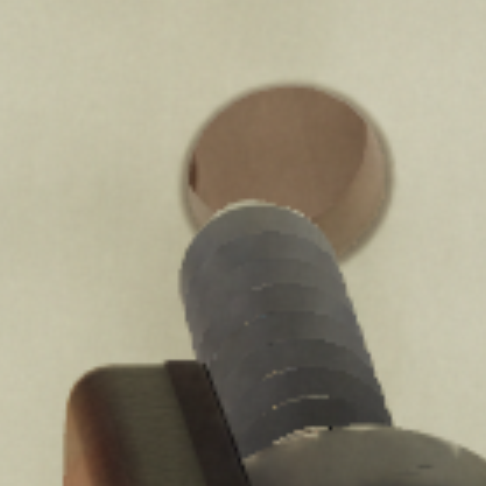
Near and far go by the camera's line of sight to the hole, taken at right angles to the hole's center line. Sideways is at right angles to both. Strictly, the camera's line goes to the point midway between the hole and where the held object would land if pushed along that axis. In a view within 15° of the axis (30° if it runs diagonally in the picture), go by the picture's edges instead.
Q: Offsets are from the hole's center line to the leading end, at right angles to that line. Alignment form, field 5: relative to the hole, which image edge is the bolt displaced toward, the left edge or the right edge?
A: Left edge

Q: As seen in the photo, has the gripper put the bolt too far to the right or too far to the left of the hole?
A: It has put it too far to the left.

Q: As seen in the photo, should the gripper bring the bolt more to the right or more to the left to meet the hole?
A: It should bring it more to the right.

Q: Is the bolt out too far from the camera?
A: No

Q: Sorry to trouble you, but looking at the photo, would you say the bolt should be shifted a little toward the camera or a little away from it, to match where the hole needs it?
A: away

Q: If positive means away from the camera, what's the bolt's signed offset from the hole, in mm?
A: -2 mm

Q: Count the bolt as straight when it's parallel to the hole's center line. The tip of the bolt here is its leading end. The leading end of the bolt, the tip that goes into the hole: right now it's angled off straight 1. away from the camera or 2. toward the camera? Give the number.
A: 2

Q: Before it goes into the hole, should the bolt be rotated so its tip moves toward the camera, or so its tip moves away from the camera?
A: It should be rotated so its tip moves away from the camera.
